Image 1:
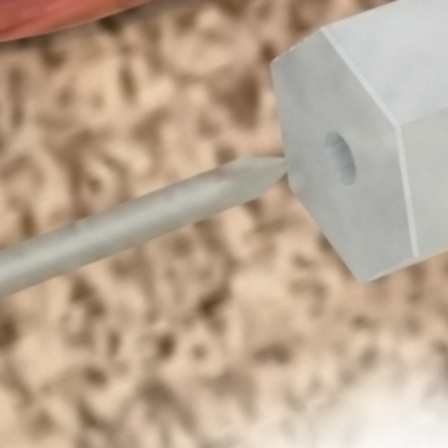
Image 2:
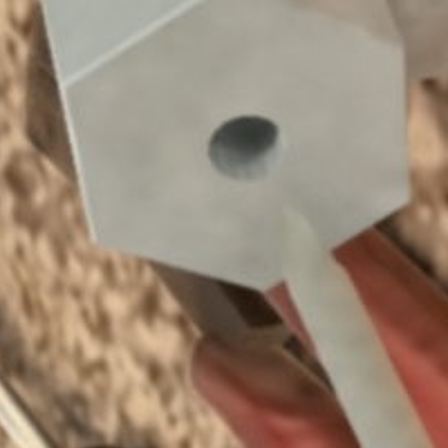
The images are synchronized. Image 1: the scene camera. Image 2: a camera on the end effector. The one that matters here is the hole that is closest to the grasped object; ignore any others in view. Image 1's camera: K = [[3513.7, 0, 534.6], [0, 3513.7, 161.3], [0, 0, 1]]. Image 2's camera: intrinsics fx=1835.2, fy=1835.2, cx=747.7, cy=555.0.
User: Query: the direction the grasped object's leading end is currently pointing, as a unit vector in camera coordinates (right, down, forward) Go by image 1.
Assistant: [0.86, -0.35, 0.37]
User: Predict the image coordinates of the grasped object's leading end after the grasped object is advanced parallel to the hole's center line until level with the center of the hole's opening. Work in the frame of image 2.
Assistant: (272, 176)
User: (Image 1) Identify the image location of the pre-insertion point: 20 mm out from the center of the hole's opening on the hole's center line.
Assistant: (187, 215)
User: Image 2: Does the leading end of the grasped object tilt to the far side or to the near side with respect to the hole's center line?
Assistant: near side
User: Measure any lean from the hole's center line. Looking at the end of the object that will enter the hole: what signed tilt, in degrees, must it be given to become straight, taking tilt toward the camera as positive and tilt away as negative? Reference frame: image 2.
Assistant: -3.7°
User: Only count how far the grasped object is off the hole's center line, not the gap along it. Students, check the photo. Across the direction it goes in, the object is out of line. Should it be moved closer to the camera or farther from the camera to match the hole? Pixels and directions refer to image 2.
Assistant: Closer
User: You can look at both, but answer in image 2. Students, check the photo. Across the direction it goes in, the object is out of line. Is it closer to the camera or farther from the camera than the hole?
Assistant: Farther
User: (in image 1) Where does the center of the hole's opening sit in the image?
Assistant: (340, 158)
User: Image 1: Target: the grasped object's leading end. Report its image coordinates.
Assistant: (288, 162)
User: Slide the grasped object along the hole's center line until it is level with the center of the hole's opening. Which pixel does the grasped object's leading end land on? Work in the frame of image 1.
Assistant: (323, 149)
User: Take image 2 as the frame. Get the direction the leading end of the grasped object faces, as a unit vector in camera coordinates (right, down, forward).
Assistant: [-0.44, -0.73, 0.53]
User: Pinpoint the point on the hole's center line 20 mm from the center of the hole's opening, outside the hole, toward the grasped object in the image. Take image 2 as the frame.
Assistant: (293, 296)
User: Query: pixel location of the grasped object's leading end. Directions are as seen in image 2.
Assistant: (283, 209)
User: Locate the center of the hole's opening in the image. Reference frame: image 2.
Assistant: (247, 148)
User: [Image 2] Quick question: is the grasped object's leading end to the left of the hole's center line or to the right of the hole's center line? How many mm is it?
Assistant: 1 mm right
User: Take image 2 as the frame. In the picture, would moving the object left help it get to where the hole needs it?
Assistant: Yes
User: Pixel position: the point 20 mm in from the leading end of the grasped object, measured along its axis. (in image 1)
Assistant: (128, 225)
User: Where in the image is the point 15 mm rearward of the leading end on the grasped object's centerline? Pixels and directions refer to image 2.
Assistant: (339, 325)
